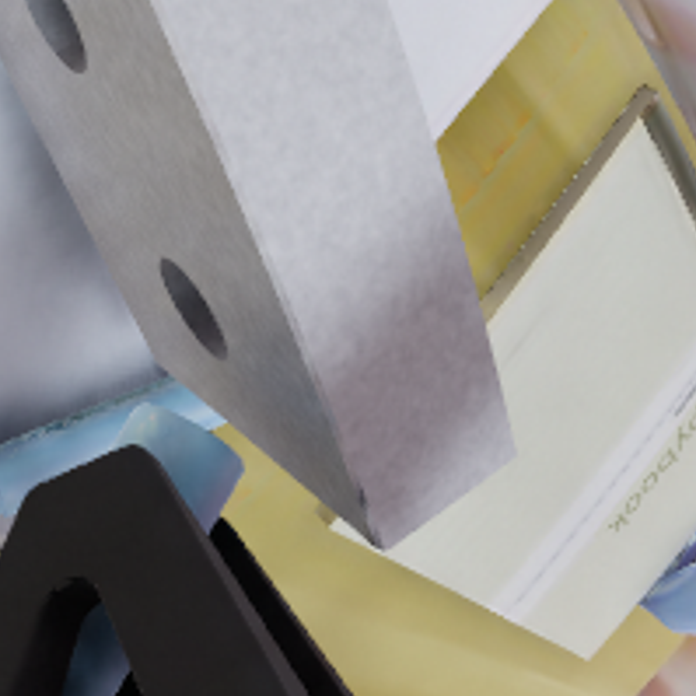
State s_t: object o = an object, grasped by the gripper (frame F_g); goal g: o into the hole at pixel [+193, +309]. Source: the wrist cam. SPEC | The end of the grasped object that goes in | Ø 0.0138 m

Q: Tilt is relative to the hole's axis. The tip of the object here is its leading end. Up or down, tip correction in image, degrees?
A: Down 25°
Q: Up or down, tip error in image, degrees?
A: Up 25°
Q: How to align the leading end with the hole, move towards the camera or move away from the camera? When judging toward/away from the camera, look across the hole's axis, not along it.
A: away
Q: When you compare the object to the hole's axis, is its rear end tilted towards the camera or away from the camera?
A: towards
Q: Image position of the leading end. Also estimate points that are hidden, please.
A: (191, 436)
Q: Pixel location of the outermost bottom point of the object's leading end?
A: (243, 469)
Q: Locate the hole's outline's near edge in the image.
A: (204, 298)
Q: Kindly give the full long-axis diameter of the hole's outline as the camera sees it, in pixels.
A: 121 px
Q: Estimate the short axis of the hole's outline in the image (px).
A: 28 px
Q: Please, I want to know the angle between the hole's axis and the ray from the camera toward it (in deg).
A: 76 deg
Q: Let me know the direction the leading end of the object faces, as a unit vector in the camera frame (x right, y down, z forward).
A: [0.50, -0.85, 0.16]
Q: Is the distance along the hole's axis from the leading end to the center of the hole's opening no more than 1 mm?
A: no
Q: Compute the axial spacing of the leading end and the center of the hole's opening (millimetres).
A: 10.3 mm
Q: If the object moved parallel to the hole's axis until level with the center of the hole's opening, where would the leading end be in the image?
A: (268, 386)
